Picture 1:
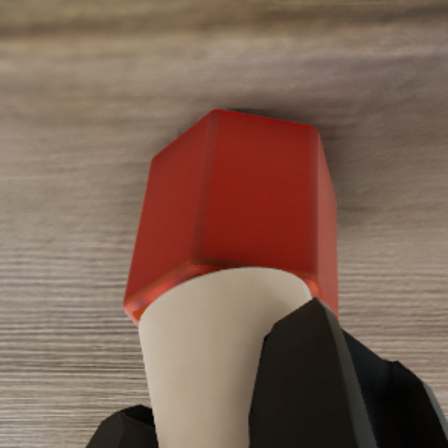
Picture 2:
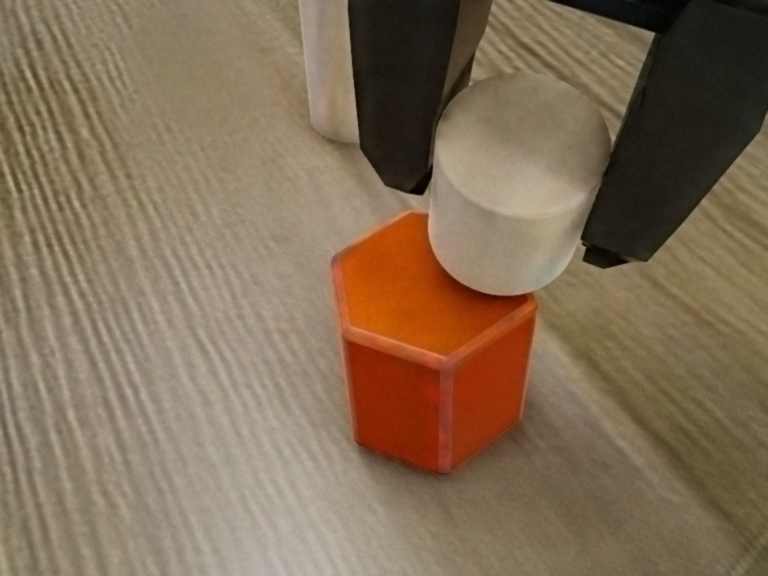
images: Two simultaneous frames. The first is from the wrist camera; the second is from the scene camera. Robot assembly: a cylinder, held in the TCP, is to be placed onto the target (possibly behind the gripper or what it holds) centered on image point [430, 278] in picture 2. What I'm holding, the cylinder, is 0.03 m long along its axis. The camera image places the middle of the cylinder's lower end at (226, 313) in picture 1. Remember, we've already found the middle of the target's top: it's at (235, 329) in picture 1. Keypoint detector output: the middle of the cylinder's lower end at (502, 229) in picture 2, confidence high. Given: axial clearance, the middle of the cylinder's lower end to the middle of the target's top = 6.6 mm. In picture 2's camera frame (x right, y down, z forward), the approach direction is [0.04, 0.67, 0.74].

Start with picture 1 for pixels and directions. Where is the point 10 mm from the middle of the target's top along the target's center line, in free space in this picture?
(231, 375)
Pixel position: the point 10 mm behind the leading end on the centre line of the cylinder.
(239, 367)
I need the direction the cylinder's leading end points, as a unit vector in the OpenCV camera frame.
[-0.26, -0.87, 0.42]
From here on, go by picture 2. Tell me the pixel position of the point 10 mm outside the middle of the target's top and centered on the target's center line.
(431, 242)
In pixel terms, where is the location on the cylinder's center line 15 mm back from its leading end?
(510, 189)
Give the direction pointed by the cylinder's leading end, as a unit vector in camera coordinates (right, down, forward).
[0.02, 0.42, 0.91]
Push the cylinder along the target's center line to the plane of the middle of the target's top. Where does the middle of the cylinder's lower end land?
(499, 253)
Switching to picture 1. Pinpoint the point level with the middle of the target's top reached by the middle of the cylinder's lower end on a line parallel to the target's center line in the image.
(229, 281)
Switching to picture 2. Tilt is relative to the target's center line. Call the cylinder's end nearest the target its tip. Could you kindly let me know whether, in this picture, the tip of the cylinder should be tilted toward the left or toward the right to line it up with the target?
The tip should be tilted toward the right.
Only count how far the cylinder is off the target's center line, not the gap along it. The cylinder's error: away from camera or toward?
Away from the camera.
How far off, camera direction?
8 mm too far from the camera.
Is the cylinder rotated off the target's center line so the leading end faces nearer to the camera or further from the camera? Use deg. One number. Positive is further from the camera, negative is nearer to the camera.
17
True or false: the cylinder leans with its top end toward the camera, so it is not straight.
True
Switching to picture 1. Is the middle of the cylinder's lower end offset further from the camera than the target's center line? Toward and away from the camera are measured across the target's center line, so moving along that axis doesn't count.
No
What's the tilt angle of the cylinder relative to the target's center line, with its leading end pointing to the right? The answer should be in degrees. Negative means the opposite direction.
-16
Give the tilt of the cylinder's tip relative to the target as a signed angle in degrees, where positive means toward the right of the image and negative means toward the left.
-16°
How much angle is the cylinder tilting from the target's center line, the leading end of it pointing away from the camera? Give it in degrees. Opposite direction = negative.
-4
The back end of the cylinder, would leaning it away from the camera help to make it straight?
No
